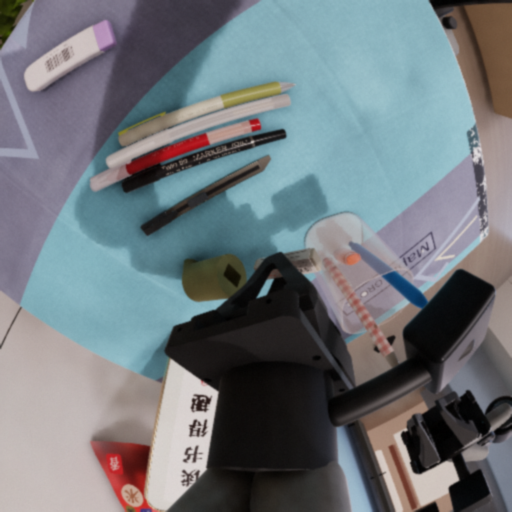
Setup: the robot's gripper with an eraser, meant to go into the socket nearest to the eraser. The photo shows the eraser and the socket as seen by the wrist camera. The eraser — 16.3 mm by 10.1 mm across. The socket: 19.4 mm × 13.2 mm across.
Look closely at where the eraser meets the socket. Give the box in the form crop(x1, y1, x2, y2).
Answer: crop(200, 200, 340, 340)
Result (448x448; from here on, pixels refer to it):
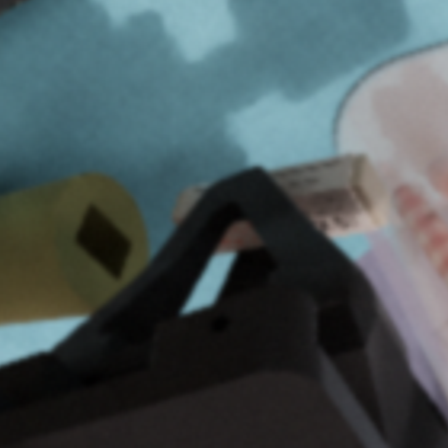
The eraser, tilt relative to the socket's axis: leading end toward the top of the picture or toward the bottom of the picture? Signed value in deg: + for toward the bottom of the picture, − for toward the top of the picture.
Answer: -1
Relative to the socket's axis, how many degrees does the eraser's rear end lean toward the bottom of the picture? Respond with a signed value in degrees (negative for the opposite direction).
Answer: 1
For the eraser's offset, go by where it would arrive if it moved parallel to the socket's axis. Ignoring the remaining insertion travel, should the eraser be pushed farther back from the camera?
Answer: No.
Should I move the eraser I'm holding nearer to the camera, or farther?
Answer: I should move it nearer.
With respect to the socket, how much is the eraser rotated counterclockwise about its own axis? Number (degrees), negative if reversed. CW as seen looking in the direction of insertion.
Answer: 0
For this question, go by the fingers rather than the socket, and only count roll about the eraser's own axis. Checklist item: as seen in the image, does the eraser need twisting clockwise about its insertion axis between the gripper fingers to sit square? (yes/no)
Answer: Yes
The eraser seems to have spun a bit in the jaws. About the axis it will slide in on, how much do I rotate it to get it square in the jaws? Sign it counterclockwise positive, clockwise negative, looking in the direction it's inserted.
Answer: -7°
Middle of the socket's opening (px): [104, 241]
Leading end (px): [190, 223]
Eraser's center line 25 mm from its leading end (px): [276, 208]
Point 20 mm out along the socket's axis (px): [162, 230]
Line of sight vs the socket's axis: 49°
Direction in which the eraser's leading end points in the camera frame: [-0.81, 0.17, 0.57]
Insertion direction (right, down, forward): [-0.79, 0.19, 0.58]
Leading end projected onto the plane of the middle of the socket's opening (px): [111, 239]
